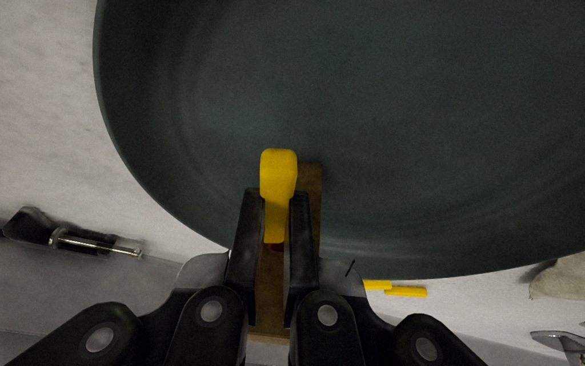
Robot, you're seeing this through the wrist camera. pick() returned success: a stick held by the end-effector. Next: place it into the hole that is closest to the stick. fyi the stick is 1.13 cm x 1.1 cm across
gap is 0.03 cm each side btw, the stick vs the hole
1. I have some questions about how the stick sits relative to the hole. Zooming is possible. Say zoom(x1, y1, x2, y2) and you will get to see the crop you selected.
zoom(210, 180, 320, 290)
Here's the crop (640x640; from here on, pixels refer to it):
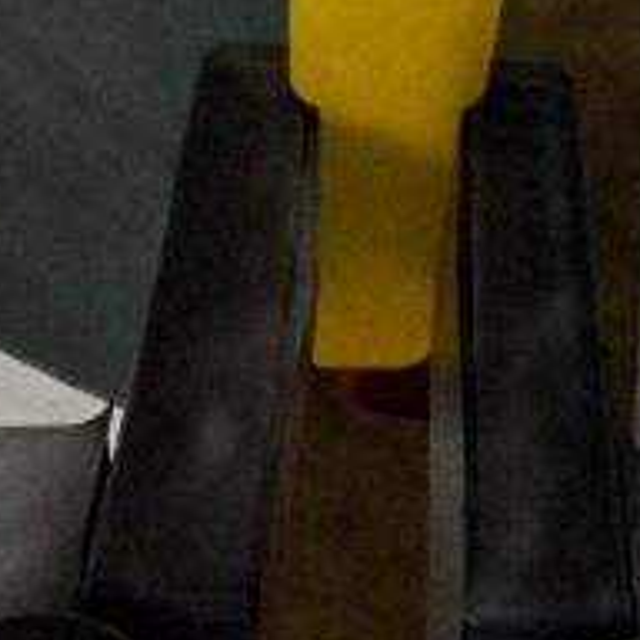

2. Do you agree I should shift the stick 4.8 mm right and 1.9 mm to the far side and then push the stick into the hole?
No. Twist the stick 7 degrees clockwise, as seen from its tail end. Then make that move, and slide it straight in.

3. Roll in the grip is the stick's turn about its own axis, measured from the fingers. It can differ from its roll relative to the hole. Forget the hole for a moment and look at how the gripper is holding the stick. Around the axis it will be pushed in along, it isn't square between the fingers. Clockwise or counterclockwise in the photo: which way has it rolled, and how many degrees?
counterclockwise, 3 degrees

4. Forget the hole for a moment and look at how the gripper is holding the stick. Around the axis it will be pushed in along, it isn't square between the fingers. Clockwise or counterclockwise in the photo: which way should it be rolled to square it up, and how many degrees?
clockwise, 3 degrees

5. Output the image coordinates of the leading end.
(363, 310)

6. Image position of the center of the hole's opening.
(418, 349)

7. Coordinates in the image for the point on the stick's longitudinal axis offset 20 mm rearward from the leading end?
(374, 189)

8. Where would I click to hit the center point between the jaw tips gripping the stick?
(381, 164)

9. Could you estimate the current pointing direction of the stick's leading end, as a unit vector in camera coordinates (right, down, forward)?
[-0.10, 0.56, 0.82]

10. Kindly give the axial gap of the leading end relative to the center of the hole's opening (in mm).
10.7

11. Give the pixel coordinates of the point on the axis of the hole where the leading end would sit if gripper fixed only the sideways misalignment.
(426, 293)

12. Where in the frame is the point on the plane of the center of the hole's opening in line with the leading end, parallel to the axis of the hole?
(359, 364)

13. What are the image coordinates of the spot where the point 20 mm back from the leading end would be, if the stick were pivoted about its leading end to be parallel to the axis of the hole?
(373, 183)

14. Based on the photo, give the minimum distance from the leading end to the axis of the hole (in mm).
5.1
